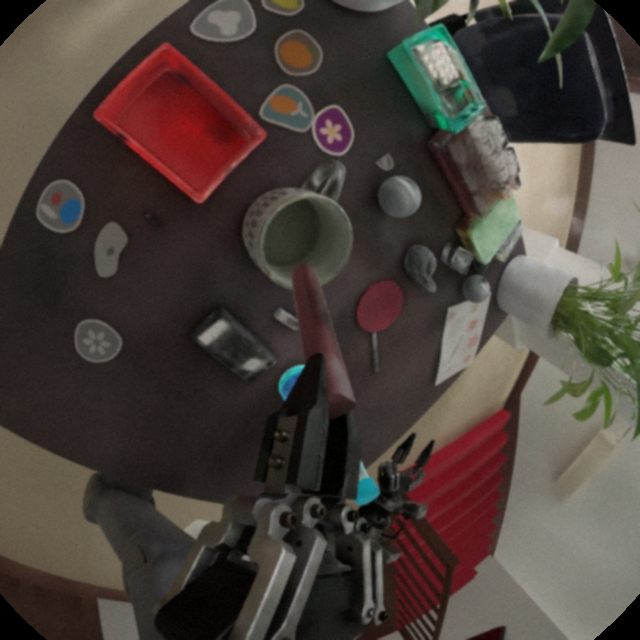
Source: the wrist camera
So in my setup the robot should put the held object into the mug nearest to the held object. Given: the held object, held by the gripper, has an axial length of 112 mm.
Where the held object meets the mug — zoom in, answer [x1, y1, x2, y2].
[170, 140, 410, 380]
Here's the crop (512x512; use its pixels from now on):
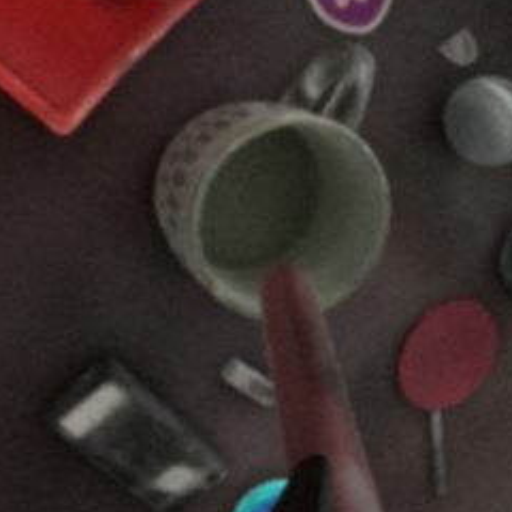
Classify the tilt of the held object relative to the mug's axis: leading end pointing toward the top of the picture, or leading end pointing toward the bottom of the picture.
up
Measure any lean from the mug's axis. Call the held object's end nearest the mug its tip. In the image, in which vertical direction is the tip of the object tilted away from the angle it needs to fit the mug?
Up
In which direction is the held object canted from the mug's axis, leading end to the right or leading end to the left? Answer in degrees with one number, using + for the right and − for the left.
14
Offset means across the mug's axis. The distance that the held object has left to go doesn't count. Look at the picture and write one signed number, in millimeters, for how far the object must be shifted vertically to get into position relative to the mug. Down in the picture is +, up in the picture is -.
-2.9 mm
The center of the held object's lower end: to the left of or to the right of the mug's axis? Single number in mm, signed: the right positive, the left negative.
-29.7
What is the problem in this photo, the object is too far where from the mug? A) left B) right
A
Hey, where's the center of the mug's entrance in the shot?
(296, 222)
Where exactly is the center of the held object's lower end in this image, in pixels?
(285, 286)
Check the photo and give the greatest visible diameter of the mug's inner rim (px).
198 px
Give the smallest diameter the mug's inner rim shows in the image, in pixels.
177 px
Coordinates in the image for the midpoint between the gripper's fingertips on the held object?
(337, 472)
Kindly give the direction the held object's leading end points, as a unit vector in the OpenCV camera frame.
[-0.16, -0.61, 0.77]
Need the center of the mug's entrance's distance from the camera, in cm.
27.5 cm
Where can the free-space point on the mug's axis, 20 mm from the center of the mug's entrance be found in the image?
(314, 234)
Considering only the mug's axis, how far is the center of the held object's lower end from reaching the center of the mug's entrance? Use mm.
65.3 mm
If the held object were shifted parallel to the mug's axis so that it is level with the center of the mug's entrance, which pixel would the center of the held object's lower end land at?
(231, 237)
